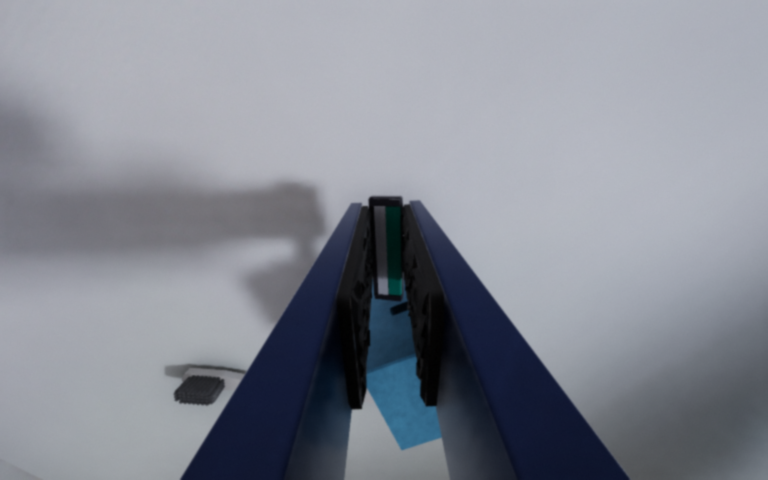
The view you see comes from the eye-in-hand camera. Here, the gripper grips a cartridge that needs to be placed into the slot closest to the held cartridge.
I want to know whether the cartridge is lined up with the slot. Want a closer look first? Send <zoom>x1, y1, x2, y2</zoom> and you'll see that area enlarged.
<zoom>290, 190, 480, 380</zoom>
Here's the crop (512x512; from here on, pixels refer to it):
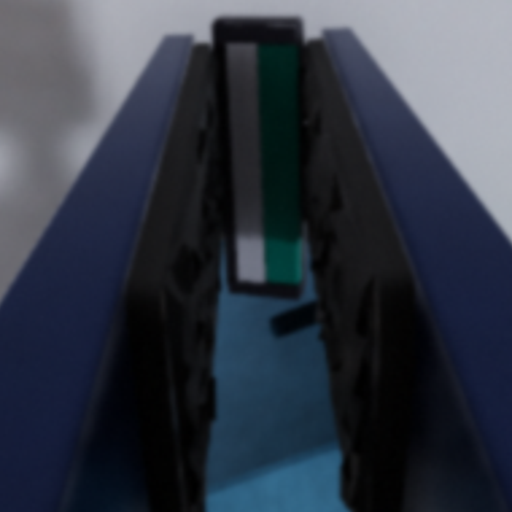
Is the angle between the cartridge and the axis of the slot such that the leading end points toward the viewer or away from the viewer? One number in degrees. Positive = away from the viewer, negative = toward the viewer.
+8
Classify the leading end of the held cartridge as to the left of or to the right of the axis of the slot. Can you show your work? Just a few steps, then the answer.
Leading end at (266, 289), slot at (310, 313)
Gap along the axis ≈ 6.5 mm
Pushed straight in, it lands at (283, 326)
Its miss has a component of 29.9 px to the left
Scale that way ≈ 7.0 px/mm
Offset = 29.9 / 7.0 = 4.3 mm
Answer: Left
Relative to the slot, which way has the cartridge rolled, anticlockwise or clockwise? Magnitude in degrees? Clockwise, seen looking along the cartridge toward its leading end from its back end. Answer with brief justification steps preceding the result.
Across its leading end, its midline runs from (228, 285) to (304, 293)
Matched to the slot, that would run from (227, 291) to (305, 287)
So it's rolled about 16° clockwise
Answer: Clockwise, 16°
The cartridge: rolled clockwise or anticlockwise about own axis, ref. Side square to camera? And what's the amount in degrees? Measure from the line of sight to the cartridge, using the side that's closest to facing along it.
Clockwise, 13°
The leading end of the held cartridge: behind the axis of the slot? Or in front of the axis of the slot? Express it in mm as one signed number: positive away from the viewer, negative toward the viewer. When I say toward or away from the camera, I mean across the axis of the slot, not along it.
-0.1
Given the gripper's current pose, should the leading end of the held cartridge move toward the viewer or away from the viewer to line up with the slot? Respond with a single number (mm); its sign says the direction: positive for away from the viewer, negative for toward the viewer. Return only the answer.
+0.1
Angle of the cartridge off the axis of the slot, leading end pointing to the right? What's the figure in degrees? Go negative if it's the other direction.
-19
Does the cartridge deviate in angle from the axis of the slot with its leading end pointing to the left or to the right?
Left
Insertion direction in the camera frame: [0.38, 0.88, 0.27]
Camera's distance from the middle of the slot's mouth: 10.1 cm
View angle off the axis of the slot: 59°
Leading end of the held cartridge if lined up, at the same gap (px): (293, 276)
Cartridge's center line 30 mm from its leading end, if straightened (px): (178, 97)
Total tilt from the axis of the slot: 21°
